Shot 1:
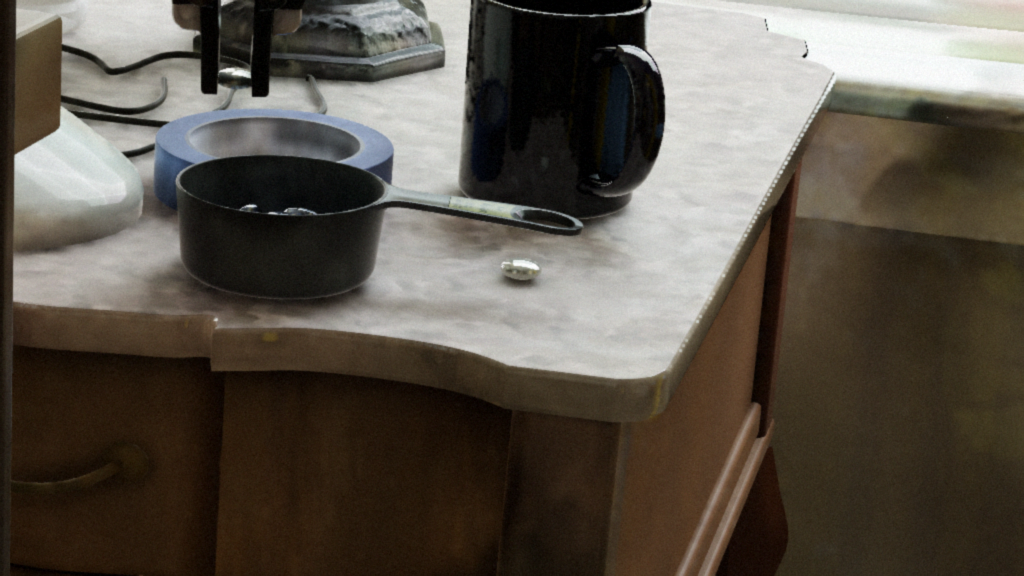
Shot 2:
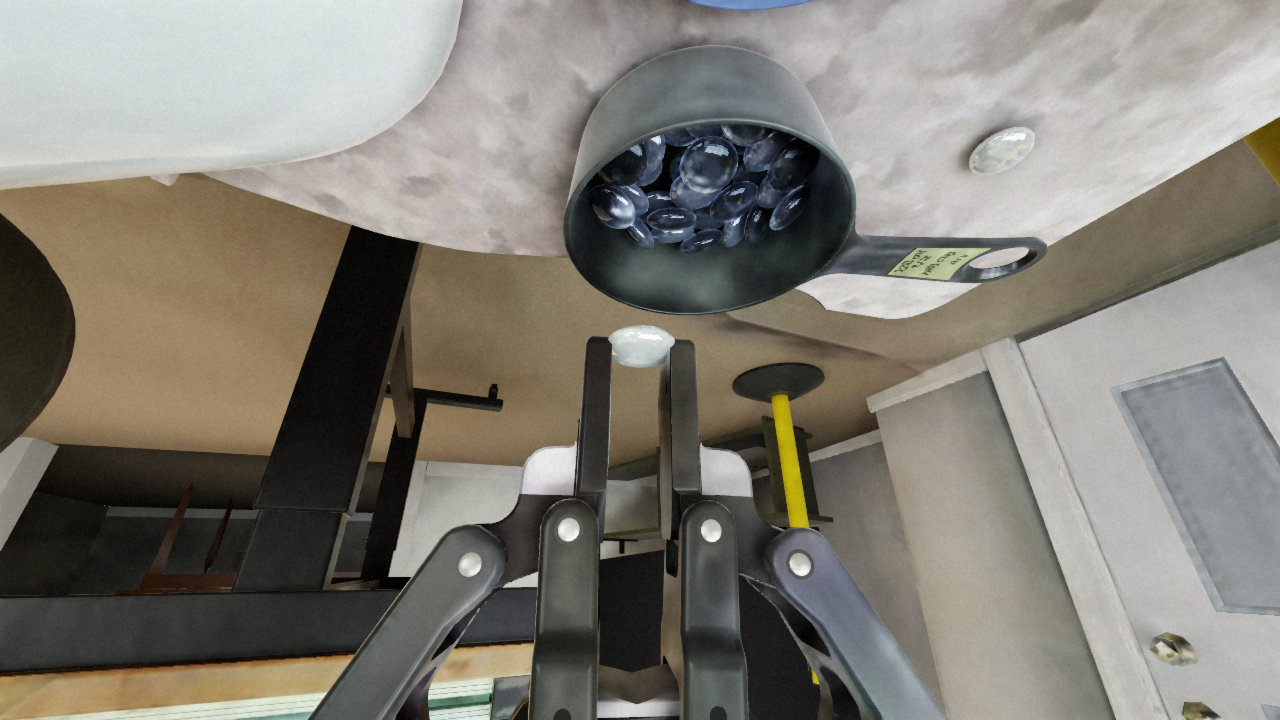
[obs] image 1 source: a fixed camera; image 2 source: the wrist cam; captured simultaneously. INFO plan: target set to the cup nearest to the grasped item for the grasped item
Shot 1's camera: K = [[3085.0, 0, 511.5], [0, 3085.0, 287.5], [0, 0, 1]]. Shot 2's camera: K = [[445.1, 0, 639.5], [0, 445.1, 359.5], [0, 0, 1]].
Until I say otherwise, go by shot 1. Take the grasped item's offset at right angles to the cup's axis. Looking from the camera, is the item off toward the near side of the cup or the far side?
Far side
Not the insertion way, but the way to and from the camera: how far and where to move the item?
9 mm closer to the camera
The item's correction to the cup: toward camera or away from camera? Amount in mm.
Toward camera, 9 mm.
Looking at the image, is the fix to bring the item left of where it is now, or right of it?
The fix is to bring it right.
